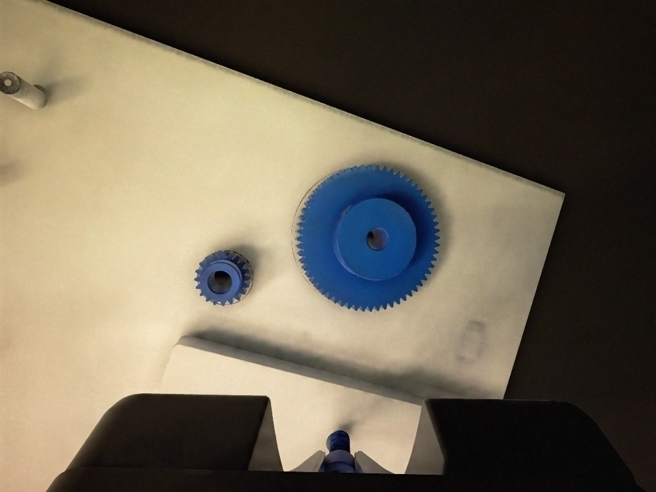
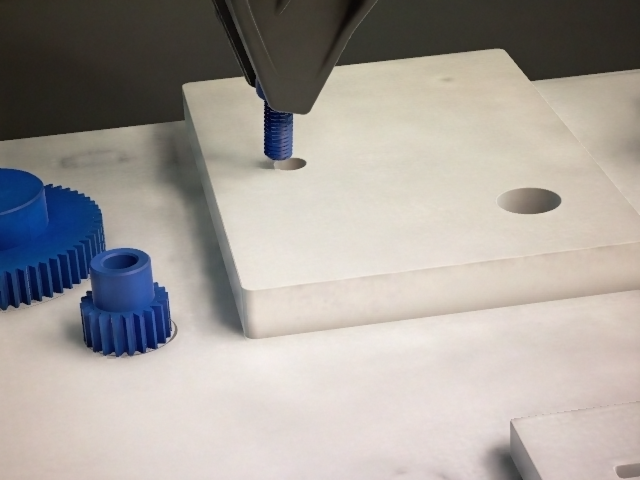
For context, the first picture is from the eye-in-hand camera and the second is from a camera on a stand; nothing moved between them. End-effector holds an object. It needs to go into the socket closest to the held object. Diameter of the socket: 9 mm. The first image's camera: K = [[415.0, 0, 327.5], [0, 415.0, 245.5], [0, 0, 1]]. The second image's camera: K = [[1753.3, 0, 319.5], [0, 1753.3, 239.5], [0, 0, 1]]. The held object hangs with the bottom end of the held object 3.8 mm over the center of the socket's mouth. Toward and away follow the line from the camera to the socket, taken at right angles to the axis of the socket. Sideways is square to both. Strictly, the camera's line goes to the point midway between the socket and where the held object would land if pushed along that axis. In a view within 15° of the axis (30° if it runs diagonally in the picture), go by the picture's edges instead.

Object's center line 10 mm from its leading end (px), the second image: [278, 123]
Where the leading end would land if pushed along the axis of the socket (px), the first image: [338, 434]
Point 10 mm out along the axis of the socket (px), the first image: [342, 455]
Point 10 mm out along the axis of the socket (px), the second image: [287, 130]
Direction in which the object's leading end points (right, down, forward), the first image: [0.03, -0.02, 1.00]
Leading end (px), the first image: [339, 439]
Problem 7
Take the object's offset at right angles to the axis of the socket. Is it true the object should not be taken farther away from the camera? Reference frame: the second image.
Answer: No
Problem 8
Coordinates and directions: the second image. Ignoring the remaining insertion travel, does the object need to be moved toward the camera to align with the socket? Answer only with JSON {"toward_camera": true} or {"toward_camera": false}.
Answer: {"toward_camera": false}
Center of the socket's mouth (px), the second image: [290, 163]
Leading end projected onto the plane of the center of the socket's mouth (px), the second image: [279, 165]
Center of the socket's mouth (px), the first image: [337, 442]
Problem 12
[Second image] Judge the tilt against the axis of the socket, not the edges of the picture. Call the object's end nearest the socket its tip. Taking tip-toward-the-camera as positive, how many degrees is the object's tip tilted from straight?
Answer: -11 degrees
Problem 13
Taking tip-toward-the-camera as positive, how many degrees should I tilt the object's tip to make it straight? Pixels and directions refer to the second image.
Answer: 11 degrees
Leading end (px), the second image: [278, 153]
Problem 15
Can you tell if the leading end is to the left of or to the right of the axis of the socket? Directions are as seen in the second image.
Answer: Left
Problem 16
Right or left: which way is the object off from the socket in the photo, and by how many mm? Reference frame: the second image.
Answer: Left, 3.1 mm
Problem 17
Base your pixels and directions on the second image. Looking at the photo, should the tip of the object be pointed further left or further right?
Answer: It should be pointed further right.
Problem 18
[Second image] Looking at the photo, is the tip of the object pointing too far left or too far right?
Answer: It's pointing too far left.
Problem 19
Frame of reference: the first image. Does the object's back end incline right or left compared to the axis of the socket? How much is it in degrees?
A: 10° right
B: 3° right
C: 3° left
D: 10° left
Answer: D
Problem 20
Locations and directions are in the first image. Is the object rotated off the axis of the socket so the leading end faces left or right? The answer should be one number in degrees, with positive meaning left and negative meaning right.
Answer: -10
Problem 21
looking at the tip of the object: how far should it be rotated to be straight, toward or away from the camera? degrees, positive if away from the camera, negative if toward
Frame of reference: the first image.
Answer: -5°
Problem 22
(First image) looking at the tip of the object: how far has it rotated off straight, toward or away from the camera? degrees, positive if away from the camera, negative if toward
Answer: +5°
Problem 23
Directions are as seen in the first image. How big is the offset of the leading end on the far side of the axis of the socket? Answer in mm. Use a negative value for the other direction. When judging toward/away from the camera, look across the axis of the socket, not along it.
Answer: -2.9
